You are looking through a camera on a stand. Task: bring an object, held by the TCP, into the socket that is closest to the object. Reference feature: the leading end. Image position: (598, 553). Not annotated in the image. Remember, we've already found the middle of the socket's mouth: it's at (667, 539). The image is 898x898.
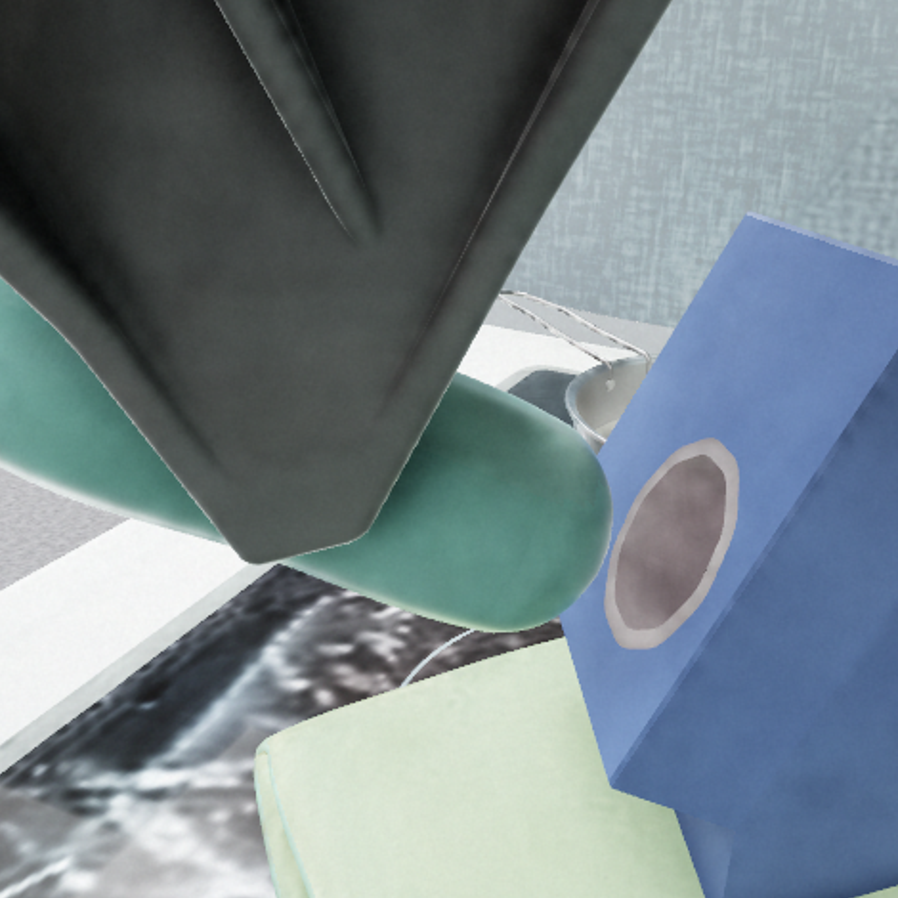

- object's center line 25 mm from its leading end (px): (403, 477)
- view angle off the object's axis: 68°
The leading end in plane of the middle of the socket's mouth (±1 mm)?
no
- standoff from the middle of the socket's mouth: 16.5 mm
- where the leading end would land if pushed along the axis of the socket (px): (707, 602)
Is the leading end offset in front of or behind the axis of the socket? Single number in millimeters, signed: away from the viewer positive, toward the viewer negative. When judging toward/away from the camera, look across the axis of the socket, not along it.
-16.6
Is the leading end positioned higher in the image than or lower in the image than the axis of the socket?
lower
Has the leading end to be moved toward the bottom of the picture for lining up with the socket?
no
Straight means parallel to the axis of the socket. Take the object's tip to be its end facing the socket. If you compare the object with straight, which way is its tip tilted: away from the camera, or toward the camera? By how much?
Toward the camera, 2 degrees
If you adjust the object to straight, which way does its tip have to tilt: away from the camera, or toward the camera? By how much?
Away from the camera, 2 degrees
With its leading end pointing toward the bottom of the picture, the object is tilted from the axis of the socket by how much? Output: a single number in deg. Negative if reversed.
-3
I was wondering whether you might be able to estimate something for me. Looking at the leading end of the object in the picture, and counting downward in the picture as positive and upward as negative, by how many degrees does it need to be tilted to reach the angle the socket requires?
+3°
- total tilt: 3°
